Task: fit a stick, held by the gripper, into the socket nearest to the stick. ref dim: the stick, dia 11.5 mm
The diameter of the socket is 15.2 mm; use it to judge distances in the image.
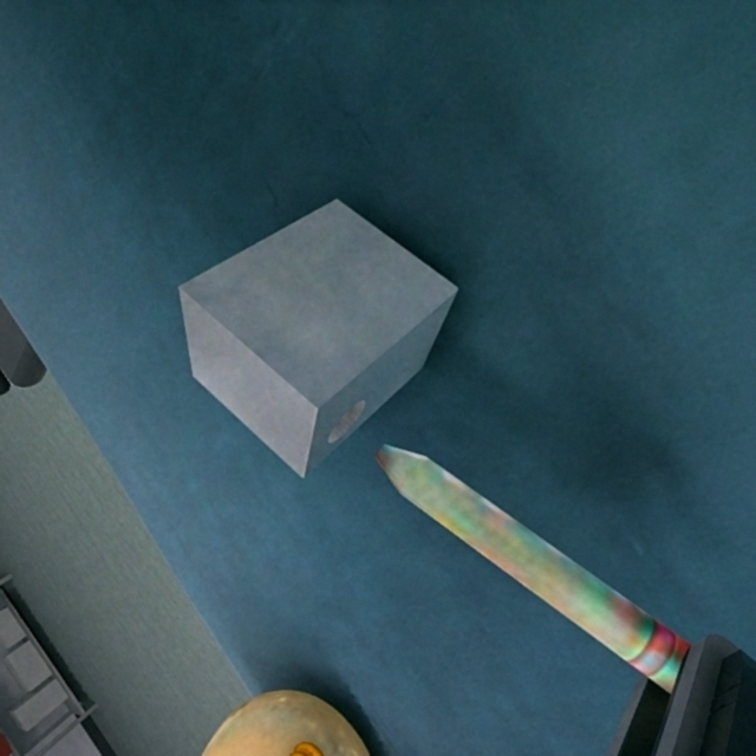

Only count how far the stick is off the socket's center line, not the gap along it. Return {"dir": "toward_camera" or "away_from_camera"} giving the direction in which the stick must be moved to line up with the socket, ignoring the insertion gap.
{"dir": "away_from_camera"}
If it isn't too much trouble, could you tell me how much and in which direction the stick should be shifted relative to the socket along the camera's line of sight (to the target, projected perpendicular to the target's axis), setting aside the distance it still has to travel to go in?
4.5 mm away from the camera
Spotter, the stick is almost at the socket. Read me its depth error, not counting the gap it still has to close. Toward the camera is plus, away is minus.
+4.5 mm
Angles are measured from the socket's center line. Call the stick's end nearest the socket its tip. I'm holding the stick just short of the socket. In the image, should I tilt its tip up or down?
Up
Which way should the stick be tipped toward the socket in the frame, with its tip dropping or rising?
rising
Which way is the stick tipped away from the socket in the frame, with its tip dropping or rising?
dropping
